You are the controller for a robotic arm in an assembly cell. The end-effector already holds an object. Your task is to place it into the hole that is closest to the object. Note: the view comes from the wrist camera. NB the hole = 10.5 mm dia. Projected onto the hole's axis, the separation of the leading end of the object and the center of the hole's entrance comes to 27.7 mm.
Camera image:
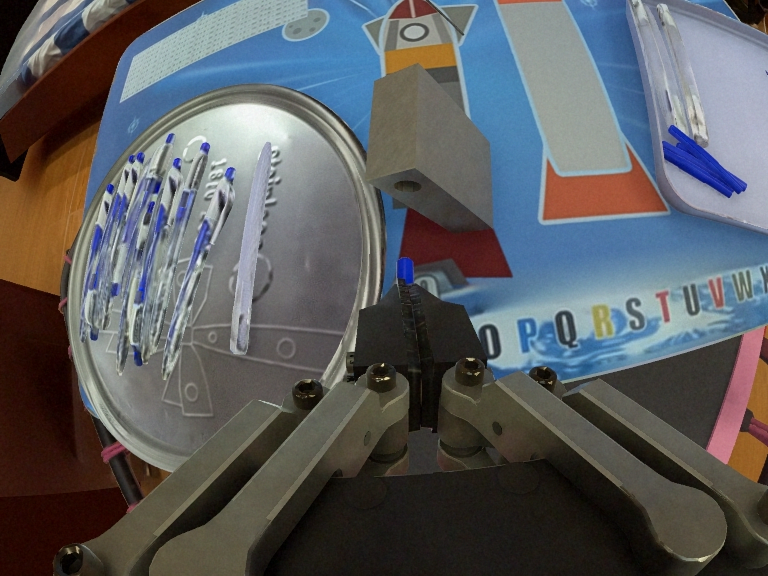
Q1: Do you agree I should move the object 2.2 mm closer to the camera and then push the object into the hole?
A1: Not yet. Swing the object's rear end 3° left and 10° farther from the camera, pivoting on its leading end. Then make that move, and guide it straight in.
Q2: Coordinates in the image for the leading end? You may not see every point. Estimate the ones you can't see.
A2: (404, 259)
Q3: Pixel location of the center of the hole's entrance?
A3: (407, 186)
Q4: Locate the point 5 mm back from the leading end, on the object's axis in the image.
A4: (404, 272)
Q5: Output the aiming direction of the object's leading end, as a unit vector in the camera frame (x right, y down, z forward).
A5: [0.01, -0.94, 0.33]
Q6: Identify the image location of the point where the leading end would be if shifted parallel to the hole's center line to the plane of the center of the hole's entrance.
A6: (408, 188)
